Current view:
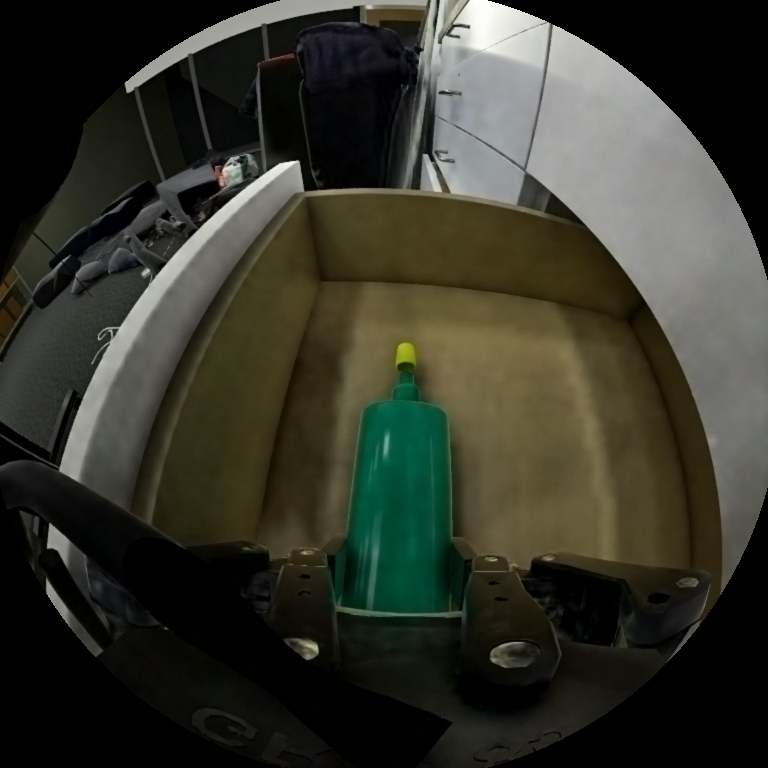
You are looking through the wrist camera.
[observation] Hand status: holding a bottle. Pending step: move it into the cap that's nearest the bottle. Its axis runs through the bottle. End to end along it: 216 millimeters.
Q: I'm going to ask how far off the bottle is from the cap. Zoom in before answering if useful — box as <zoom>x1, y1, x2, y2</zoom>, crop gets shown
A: <zoom>350, 330, 450, 430</zoom>
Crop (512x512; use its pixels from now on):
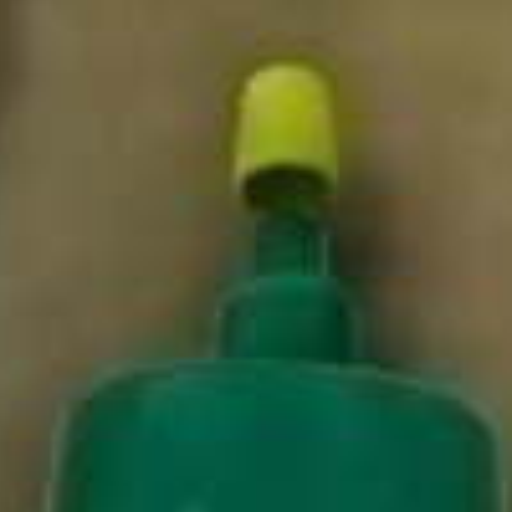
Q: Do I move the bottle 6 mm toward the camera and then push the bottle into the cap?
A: No. Swing the bottle's back end 7° away from the camera, pivoting on its leading end. Then make that move, and slide it straight in.
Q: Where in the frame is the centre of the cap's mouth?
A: (285,190)
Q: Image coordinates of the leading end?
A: (287,233)
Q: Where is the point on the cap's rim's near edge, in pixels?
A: (285,165)
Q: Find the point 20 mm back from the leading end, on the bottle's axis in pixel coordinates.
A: (284,378)
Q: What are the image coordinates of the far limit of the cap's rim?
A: (285,213)
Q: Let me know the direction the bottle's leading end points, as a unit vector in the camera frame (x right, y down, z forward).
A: [0.06, -0.80, 0.60]
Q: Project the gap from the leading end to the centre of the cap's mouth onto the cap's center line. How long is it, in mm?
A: 2 mm
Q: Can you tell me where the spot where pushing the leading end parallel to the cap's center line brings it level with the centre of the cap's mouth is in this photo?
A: (288,218)
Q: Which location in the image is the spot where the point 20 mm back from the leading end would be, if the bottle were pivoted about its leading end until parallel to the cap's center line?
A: (286,389)
